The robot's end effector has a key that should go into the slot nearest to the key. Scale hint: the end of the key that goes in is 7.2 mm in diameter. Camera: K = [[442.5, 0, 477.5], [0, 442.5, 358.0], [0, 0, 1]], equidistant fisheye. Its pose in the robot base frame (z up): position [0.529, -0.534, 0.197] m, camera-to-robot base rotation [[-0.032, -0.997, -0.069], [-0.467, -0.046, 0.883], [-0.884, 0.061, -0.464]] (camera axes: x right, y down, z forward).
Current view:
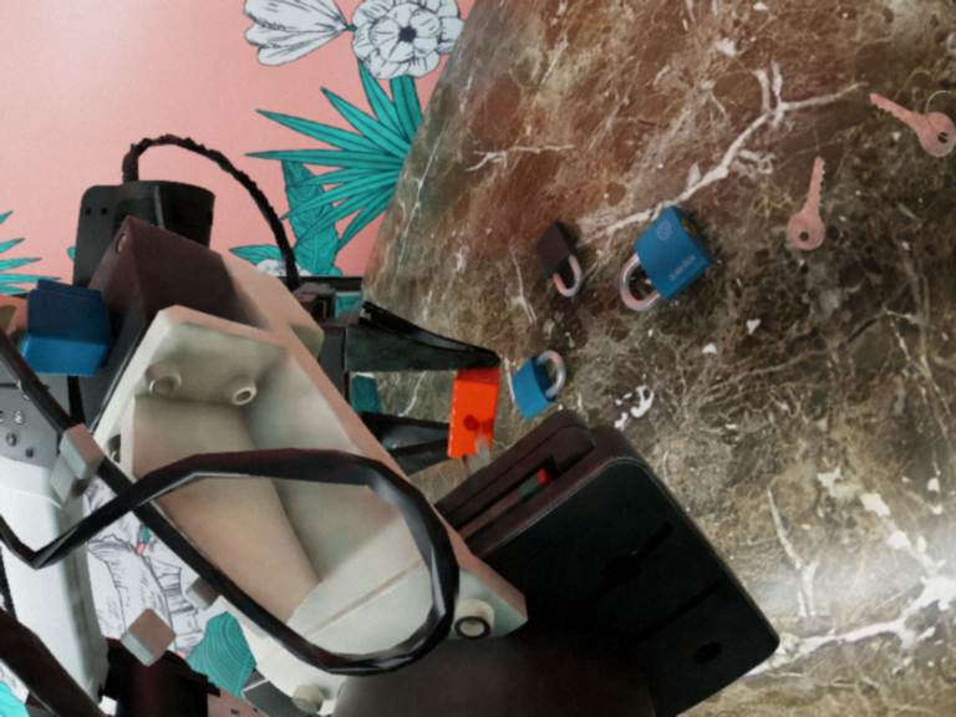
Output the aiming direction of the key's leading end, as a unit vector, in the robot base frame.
[0.18, 0.89, -0.43]
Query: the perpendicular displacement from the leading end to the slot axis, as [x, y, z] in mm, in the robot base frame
[4.2, 1.1, 3.5]
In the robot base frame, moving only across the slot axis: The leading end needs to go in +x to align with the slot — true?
yes
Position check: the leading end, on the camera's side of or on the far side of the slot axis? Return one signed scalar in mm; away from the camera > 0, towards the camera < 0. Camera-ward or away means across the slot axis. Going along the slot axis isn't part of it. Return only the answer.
3.6
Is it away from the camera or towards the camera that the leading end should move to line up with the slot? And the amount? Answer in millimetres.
3.6 mm towards
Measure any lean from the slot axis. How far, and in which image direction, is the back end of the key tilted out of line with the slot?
5° to the right
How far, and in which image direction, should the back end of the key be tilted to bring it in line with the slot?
5° to the left
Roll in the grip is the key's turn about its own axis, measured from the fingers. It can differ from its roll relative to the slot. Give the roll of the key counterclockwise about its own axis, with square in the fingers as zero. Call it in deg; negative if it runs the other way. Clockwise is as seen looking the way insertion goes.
-1
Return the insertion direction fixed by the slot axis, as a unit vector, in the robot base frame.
[0.19, 0.84, -0.51]
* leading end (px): (480, 433)
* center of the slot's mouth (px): (472, 422)
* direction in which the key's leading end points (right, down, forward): [-0.04, -0.25, 0.97]
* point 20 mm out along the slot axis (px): (469, 442)
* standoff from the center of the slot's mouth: 2.3 mm
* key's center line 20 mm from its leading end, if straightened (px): (477, 453)
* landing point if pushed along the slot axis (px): (480, 431)
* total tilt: 6 degrees
